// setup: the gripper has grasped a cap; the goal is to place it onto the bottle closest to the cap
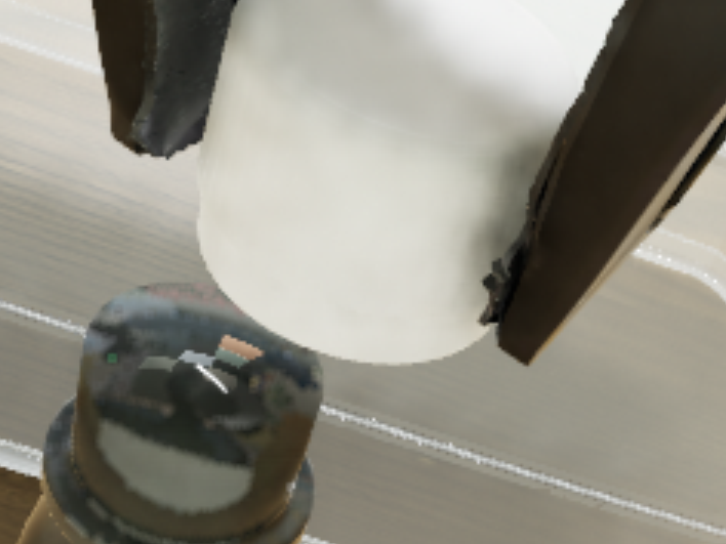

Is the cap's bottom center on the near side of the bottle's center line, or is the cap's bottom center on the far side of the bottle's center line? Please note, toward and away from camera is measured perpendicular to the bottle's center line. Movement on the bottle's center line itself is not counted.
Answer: far side
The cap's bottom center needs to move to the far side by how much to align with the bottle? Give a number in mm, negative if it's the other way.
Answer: -1.9
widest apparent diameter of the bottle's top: 245 px
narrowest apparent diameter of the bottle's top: 166 px
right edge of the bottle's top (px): (323, 398)
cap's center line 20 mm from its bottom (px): (409, 56)
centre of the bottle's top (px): (205, 364)
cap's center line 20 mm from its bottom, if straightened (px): (415, 59)
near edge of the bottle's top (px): (179, 448)
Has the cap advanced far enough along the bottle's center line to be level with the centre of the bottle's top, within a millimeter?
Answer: no
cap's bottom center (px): (353, 256)
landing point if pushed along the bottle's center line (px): (314, 381)
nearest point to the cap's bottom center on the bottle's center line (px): (235, 234)
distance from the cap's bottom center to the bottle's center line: 11.0 mm
